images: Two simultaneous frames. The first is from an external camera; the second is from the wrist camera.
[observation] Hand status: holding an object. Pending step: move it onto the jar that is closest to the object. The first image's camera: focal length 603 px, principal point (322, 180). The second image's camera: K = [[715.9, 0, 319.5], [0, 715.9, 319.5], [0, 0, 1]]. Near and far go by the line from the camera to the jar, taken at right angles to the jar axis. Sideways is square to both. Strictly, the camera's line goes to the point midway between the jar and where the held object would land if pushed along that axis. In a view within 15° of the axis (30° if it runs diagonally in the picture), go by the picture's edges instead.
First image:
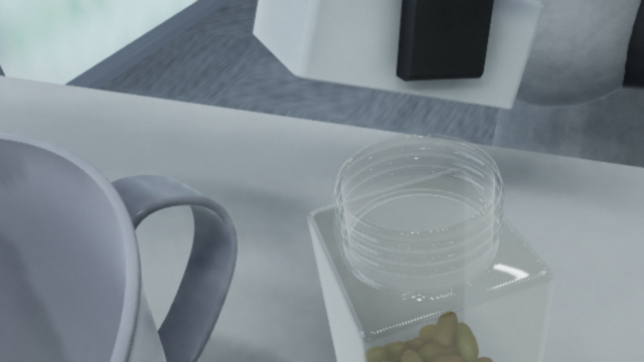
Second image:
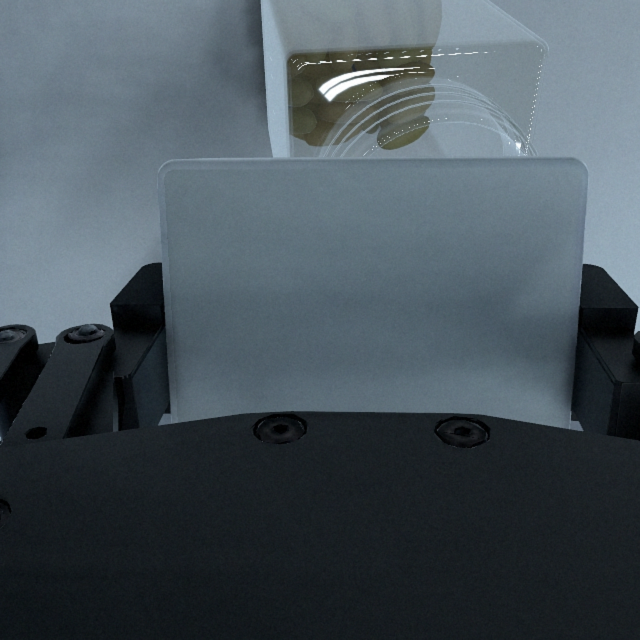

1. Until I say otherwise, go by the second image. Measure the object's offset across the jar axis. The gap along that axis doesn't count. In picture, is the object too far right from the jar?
No
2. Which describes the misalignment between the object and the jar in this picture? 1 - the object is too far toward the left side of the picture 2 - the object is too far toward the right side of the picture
1
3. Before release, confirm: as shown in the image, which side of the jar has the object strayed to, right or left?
Left
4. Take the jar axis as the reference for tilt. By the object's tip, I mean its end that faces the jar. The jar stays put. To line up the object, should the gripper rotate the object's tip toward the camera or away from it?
Rotate the tip 26° toward the camera.
